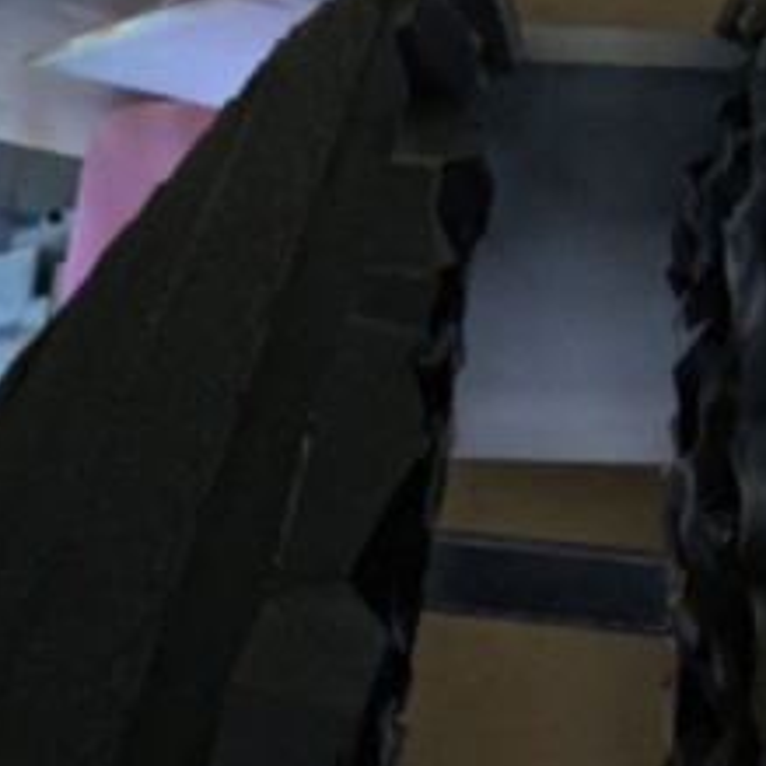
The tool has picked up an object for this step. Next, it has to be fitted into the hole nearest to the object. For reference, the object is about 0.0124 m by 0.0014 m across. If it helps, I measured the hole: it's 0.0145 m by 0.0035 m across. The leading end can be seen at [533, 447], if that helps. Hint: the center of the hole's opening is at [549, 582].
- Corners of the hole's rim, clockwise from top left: [413, 533], [692, 562], [686, 632], [406, 602]
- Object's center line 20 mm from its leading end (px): [581, 224]
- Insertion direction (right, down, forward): [0.00, 0.23, 0.97]
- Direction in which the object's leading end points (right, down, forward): [-0.06, 0.53, 0.85]
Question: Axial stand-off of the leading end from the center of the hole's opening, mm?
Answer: Can't tell exactly when looking along the axis: roughly 8 to 19 mm. A side view would settle it.
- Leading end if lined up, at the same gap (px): [561, 579]
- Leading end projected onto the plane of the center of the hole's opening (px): [525, 469]
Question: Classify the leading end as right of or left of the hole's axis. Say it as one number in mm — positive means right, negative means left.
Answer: -1.2
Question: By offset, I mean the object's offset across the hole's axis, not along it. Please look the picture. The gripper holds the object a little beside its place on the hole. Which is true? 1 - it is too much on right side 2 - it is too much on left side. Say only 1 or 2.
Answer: 2
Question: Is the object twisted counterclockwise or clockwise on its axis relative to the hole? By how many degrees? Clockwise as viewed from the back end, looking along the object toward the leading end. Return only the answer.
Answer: 5.3° counterclockwise
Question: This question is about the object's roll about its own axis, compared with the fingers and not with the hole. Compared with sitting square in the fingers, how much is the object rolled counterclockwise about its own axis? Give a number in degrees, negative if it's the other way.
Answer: +5.7
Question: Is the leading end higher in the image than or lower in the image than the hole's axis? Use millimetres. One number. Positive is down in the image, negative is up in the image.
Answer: -5.8
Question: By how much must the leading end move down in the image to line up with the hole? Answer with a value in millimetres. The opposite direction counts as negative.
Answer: +5.8
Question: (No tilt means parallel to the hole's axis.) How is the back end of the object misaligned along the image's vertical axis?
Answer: Tilted up
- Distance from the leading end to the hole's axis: 5.9 mm
